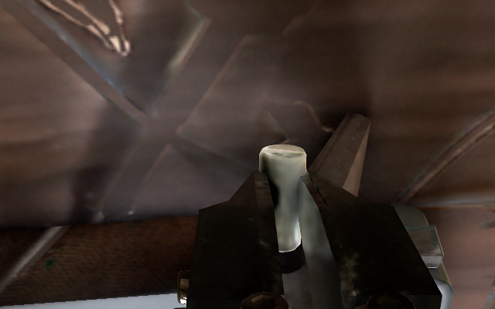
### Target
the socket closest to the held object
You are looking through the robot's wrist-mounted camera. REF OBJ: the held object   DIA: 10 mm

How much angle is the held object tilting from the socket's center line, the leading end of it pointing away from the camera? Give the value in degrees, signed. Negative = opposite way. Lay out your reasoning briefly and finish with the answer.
If it were straight, the held object would be seen about 36° from end-on
It's seen about 64° from end-on
Its tail end leans 64 - 36 = 28° away from the camera, so its leading end points towards the camera
Answer: -28
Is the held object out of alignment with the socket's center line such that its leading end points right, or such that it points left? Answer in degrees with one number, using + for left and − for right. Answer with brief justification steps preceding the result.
Leading end at (280, 244)
20 mm back along its center line: (282, 160)
If it were straight, that would be at (283, 185)
The difference has a component of 1.9 px left
At about 4.81 px/mm, that's 1.9 / 4.81 = 0.4 mm
Its tail end leans asin(0.4 / 20) = 1° that way, so its leading end points right
Answer: -1
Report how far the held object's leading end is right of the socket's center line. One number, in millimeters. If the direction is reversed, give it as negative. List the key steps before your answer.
Leading end at (280, 244), socket at (283, 252)
Gap along the axis ≈ 2.9 mm
Pushed straight in, it lands at (280, 252)
Its miss has a component of 2.7 px left
Scale that way ≈ 4.38 px/mm
Offset = 2.7 / 4.38 = 0.6 mm
Answer: -0.6
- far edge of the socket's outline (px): (284, 232)
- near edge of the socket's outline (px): (282, 273)
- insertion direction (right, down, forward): [0.02, 0.71, 0.71]
